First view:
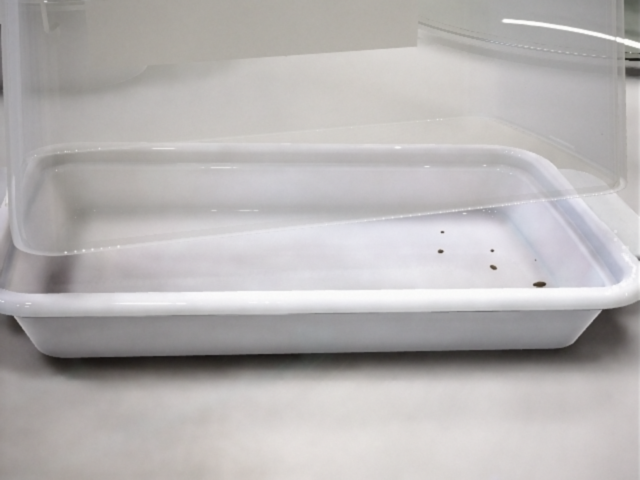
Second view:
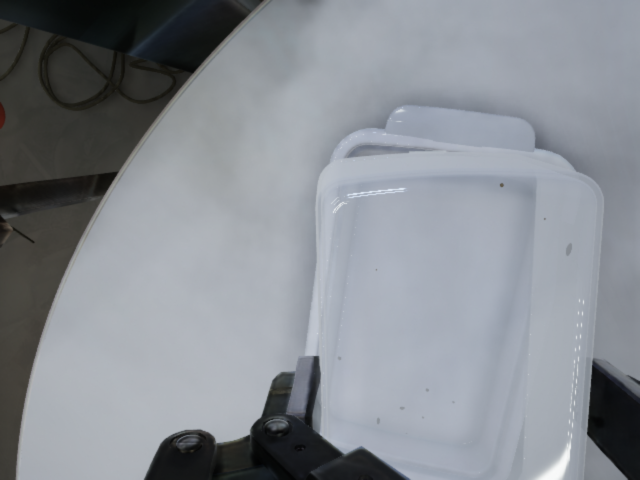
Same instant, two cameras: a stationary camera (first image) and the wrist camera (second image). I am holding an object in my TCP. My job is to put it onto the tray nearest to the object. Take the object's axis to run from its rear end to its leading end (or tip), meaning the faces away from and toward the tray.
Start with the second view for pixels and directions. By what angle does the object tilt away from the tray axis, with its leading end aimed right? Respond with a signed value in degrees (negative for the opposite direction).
-7
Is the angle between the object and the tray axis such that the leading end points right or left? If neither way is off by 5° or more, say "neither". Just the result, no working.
Left
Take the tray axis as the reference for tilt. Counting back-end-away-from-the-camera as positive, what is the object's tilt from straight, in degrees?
-2 degrees
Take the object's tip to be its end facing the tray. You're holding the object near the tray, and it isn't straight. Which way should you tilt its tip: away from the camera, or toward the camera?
toward
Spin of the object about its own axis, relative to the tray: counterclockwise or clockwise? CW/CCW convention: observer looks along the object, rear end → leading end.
Counterclockwise
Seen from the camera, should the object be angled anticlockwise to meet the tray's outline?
No
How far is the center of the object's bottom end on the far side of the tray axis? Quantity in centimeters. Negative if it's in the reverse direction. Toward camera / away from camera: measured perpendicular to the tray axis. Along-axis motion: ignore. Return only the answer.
-0.02
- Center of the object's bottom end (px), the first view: [305, 172]
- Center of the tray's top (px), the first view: [305, 207]
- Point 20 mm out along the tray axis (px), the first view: [308, 135]
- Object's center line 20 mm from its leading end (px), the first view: [302, 96]
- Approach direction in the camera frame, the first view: [-0.05, 0.90, 0.43]
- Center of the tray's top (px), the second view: [422, 324]
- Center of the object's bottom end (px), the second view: [425, 332]
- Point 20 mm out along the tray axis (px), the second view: [423, 343]
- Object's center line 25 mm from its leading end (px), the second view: [434, 357]
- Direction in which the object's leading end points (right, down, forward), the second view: [0.08, -0.17, 0.98]
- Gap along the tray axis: 0.95 cm
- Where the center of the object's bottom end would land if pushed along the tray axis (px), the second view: [424, 323]
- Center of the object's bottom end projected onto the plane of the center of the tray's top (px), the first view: [303, 206]
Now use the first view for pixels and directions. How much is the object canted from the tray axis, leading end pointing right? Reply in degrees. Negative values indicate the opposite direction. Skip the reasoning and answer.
4
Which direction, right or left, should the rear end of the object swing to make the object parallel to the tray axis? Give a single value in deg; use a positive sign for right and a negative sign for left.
4
